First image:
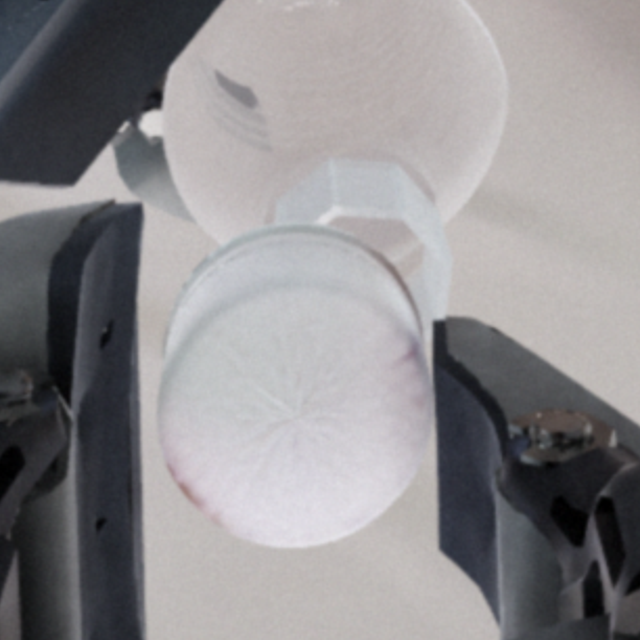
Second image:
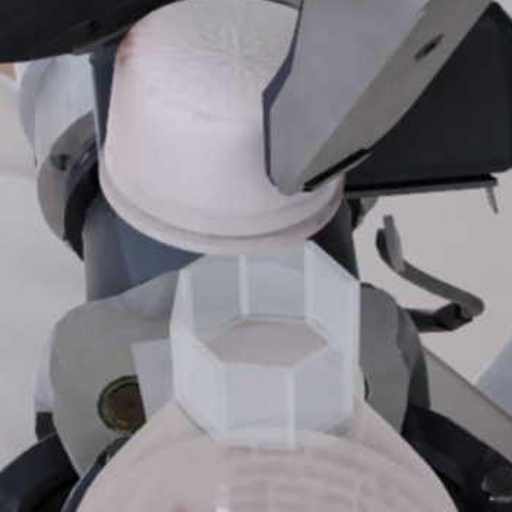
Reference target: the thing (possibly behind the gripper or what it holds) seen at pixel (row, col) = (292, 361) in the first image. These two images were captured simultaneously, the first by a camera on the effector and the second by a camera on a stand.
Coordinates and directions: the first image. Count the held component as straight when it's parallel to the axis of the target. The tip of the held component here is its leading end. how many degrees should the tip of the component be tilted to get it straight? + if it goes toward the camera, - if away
+8°
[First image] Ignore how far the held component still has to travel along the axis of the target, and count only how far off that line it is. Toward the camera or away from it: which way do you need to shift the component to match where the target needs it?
Away
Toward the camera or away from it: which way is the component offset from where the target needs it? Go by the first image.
Toward
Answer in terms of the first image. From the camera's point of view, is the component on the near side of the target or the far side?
The near side.
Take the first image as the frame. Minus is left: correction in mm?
9.7 mm
